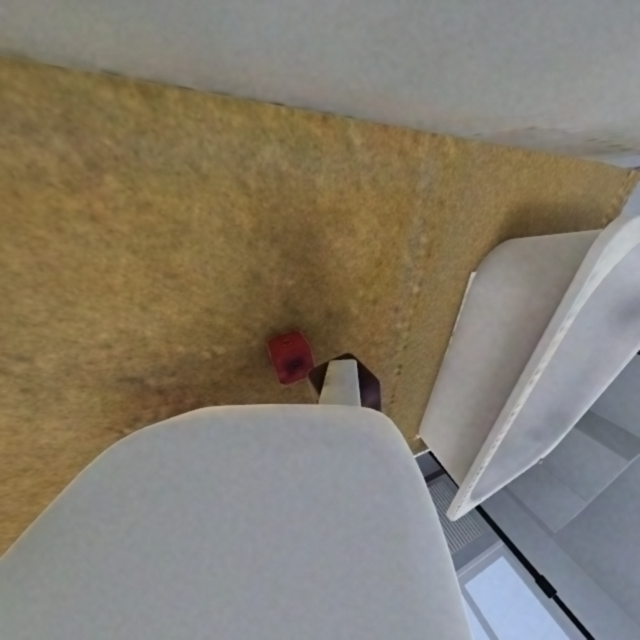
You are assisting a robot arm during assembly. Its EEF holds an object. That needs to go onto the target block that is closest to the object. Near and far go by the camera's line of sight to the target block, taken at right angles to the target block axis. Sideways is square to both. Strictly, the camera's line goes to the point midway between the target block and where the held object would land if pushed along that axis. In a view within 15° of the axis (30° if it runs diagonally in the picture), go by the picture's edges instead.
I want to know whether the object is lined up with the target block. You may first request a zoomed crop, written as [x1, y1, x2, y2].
[260, 300, 380, 420]
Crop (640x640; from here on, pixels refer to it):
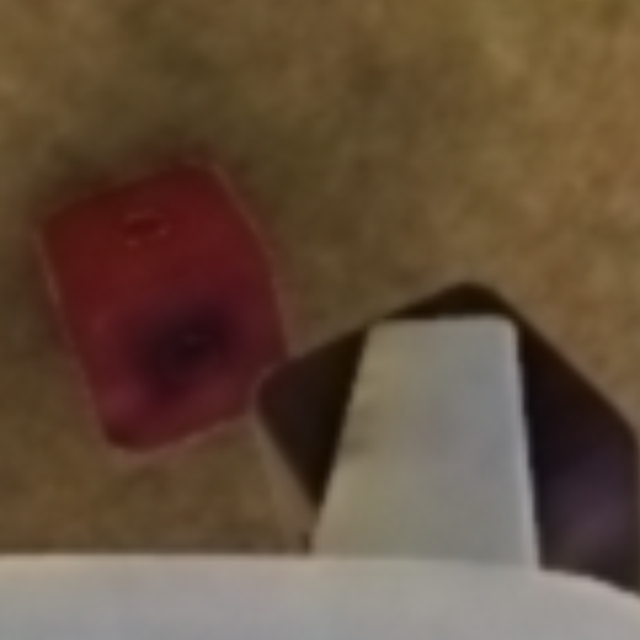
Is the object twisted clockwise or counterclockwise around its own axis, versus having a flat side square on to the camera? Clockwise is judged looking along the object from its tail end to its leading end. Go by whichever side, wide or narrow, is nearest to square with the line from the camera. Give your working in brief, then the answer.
Across its leading end, its midline runs from (265, 469) to (488, 361)
Square to the camera, that would run from (279, 495) to (478, 334)
So it's rolled about 19° clockwise
Answer: Clockwise
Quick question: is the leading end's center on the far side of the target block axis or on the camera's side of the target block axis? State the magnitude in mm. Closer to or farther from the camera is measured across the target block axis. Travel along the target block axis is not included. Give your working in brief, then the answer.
Leading end at (380, 413), target block at (191, 361)
Gap along the axis ≈ 31.2 mm
Pushed straight on, it lands at (299, 288)
Its miss has a component of 9.5 px towards the camera
Scale that way ≈ 4.89 px/mm
Offset = 9.5 / 4.89 = 1.9 mm
Answer: 1.9 mm to the camera's side
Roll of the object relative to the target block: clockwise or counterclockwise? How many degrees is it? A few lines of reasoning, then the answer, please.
Across its leading end, its midline runs from (265, 469) to (488, 361)
Matched to the target block, that would run from (265, 467) to (488, 363)
So it's rolled about 1° counterclockwise
Answer: 1° counterclockwise
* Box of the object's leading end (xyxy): [239, 265, 499, 556]
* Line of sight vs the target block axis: 41°
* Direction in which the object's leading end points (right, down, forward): [-0.42, -0.40, 0.82]
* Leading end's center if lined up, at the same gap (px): (255, 500)
